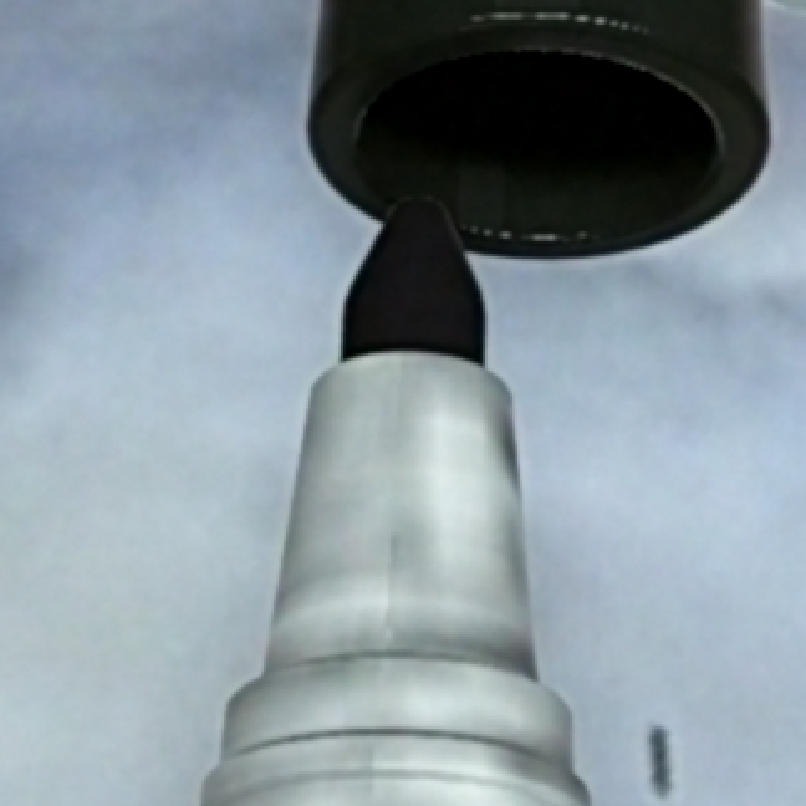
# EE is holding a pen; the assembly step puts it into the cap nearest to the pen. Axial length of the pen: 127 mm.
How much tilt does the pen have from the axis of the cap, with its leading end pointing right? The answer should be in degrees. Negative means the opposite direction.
-0.7

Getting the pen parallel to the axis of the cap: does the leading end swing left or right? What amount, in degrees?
right, 0.7°

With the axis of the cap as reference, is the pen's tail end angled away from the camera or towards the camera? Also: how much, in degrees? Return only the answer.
away, 0.6°

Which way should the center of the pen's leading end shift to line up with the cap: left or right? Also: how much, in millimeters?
right, 4.2 mm

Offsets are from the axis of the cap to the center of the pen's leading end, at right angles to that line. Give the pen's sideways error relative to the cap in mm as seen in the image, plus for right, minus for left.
-4.2 mm

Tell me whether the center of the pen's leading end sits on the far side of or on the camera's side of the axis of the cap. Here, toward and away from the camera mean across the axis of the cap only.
far side

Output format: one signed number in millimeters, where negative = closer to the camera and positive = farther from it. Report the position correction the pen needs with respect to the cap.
-3.7
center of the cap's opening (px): (538, 152)
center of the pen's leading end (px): (418, 205)
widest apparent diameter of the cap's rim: 361 px
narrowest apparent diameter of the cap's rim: 185 px
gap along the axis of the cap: 0.2 mm
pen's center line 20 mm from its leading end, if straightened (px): (391, 739)
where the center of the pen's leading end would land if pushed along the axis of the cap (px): (418, 200)
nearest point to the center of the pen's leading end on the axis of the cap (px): (538, 157)
